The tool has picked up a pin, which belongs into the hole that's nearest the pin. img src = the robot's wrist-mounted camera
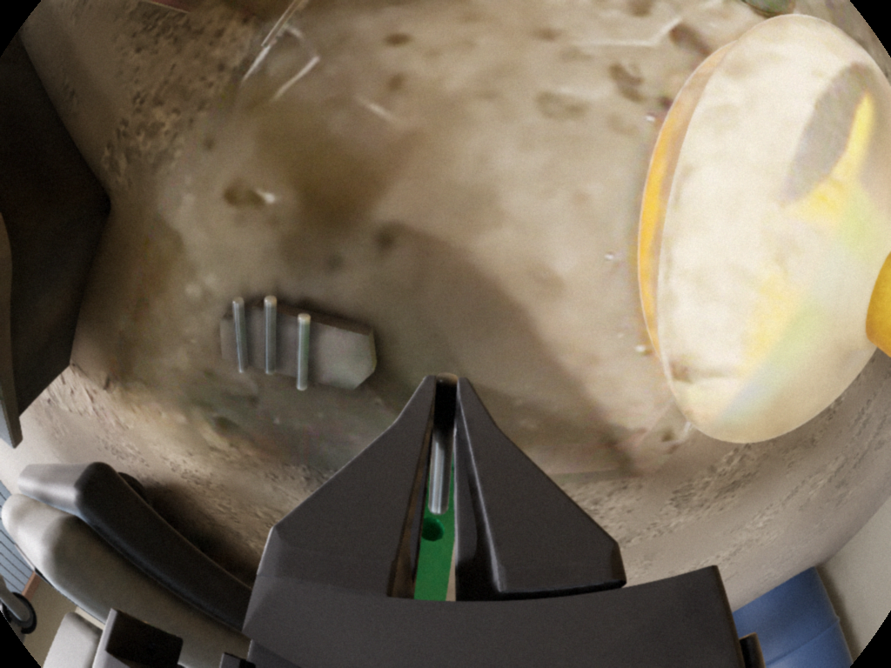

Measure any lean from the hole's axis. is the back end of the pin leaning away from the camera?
yes
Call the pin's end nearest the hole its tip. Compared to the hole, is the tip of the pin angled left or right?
Right.
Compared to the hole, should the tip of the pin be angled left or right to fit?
Left.
